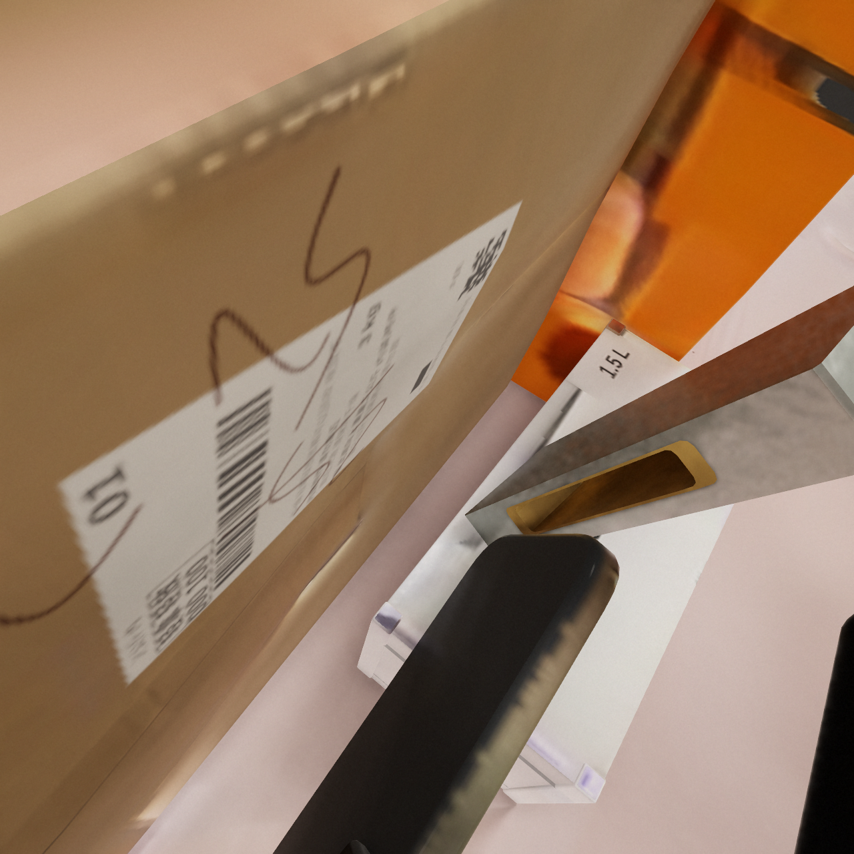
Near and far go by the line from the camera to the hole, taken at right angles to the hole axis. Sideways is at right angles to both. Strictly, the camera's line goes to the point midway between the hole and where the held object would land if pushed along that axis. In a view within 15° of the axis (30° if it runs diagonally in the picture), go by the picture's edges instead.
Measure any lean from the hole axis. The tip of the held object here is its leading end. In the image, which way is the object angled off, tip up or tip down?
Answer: Tip up
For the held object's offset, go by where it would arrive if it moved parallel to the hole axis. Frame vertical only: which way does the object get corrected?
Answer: Toward the top
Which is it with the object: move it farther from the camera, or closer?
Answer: Move it closer to the camera, 14.5 mm.
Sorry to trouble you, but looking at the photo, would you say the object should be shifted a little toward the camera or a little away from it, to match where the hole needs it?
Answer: toward
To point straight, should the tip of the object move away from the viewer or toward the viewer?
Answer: away
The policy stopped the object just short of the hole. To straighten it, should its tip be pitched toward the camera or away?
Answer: Its tip should be pitched away from the camera.
